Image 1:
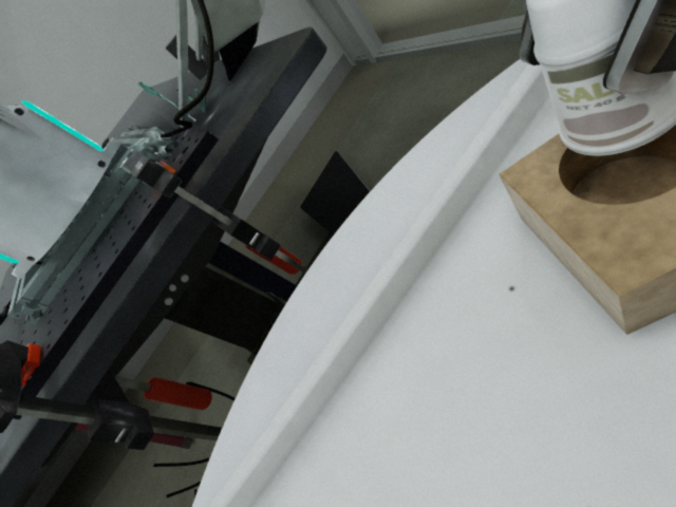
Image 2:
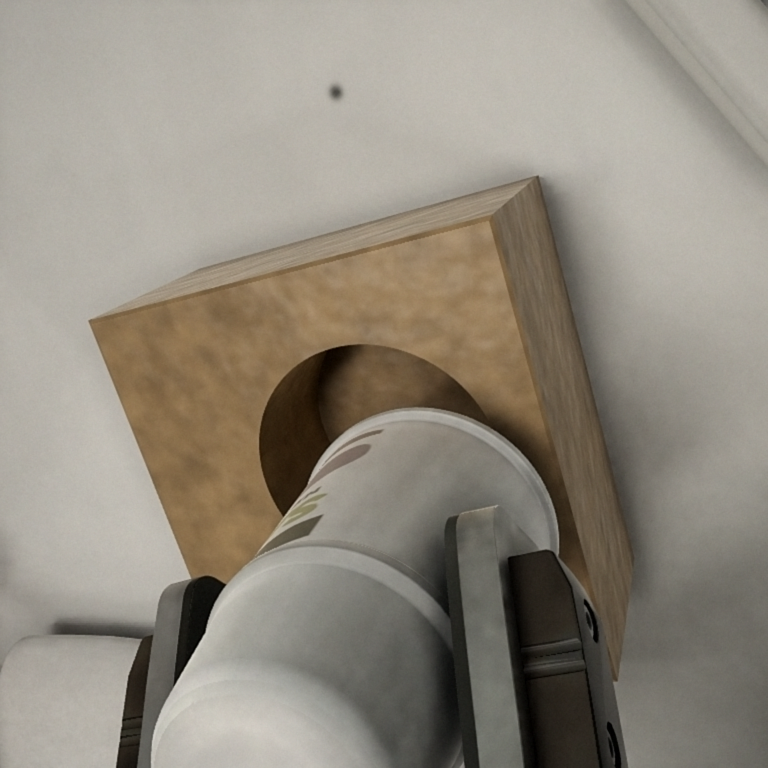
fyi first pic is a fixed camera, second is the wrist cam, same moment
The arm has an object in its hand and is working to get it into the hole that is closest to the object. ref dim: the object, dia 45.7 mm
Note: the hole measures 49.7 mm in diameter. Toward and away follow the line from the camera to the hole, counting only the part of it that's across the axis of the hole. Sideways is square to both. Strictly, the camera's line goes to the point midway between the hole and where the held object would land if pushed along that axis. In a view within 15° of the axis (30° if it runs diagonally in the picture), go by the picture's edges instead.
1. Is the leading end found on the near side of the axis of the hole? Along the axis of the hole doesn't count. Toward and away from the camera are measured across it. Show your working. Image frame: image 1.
Image 1: leading end at (619, 112), hole at (624, 157)
Image 2: leading end at (428, 531), hole at (376, 467)
Let g be the gap along the axis, d the offset away from image 1's camera, and s the offset to the right in image 1
s ≈ 0.4 mm
In image 1 it looks 19.3 mm out along the axis: 0.64 g + 0.77 d = 19.3
In image 2 it looks 14.0 mm across the axis (right is positive): 0.95 d + 0.31 s = 14.0
Solving: g = 12.6 mm, d = 14.6 mm
Final answer: no
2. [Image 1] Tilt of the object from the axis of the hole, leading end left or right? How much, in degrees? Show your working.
Leading end at (619, 112)
50 mm back along its center line: (588, 16)
If it were straight, that would be at (607, 7)
The difference has a component of 20.9 px left
At about 3.85 px/mm, that's 20.9 / 3.85 = 5.4 mm
Its back end leans asin(5.4 / 50) = 6° that way, so its leading end points right
Final answer: 6° right
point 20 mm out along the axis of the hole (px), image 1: (620, 125)
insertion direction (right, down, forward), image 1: [0.60, 0.47, 0.65]
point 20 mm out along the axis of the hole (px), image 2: (339, 517)
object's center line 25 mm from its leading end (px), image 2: (387, 597)
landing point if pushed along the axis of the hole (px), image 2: (446, 498)
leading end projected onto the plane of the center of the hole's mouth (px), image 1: (622, 132)
